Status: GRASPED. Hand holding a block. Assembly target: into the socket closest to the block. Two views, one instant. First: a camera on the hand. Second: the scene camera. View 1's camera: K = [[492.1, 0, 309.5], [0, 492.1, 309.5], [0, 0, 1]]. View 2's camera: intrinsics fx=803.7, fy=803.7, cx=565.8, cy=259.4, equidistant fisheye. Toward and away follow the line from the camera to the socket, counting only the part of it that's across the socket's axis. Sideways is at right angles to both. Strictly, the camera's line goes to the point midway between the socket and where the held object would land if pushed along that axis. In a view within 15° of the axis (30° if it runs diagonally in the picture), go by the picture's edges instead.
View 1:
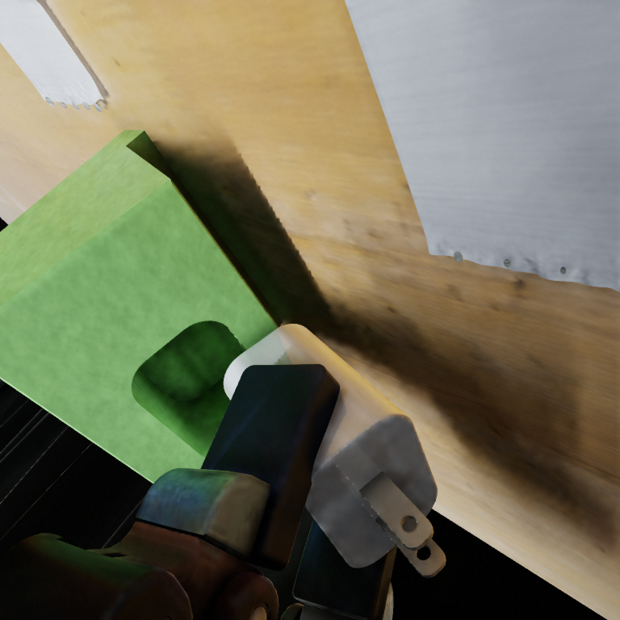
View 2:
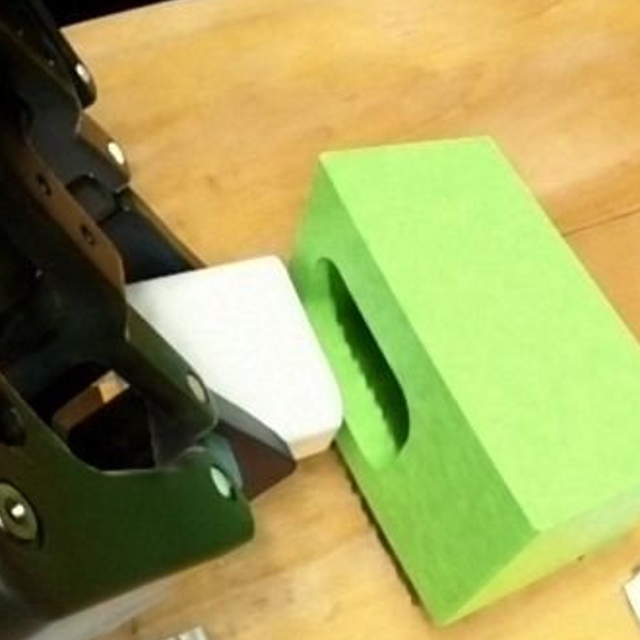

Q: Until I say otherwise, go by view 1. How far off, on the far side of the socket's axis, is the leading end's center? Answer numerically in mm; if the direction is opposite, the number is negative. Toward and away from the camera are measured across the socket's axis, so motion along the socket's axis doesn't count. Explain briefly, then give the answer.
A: View 1: leading end at (287, 393), socket at (213, 394)
View 2: leading end at (295, 353), socket at (350, 364)
Let g be the gap along the axis, d the offset away from view 1's camera, and s the offset to the right in view 1
s ≈ 15.6 mm
In view 1 it looks 11.0 mm out along the axis: 0.65 g + 0.75 d - 0.07 s = 11.0
In view 2 it looks -5.4 mm across the axis (down is positive): -0.91 d + 0.42 s = -5.4
Solving: g = 3.4 mm, d = 13.1 mm
Final answer: 13.1
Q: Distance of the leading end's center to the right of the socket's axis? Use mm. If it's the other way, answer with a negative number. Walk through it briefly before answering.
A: Leading end at (287, 393), socket at (213, 394)
Gap along the axis ≈ 3.3 mm
Pushed straight in, it lands at (282, 386)
Its miss has a component of 58.9 px right
Scale that way ≈ 3.77 px/mm
Offset = 58.9 / 3.77 = 15.6 mm
Final answer: 15.6
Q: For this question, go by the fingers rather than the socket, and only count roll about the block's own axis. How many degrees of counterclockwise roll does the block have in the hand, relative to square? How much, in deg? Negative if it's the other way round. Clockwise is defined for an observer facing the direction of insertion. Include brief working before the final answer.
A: Across its leading end, its midline runs from (247, 423) to (325, 364)
Square in the fingers, that would run from (251, 427) to (322, 359)
So it's rolled about 9° clockwise
Final answer: -9
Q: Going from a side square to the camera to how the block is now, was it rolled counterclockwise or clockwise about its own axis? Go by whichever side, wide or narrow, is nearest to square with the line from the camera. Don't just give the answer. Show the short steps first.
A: Across its leading end, its midline runs from (247, 423) to (325, 364)
Square to the camera, that would run from (250, 426) to (323, 360)
So it's rolled about 7° clockwise
Final answer: clockwise
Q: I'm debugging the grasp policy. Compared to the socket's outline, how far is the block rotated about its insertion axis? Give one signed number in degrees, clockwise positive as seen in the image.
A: 6°
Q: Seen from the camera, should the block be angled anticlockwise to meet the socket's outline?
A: Yes
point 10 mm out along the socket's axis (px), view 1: (228, 417)
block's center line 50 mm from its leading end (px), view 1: (405, 527)
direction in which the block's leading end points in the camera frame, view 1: [-0.50, -0.40, 0.76]
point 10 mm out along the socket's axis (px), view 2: (305, 376)
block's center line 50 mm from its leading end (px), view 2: (73, 411)
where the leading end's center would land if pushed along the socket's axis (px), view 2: (308, 350)
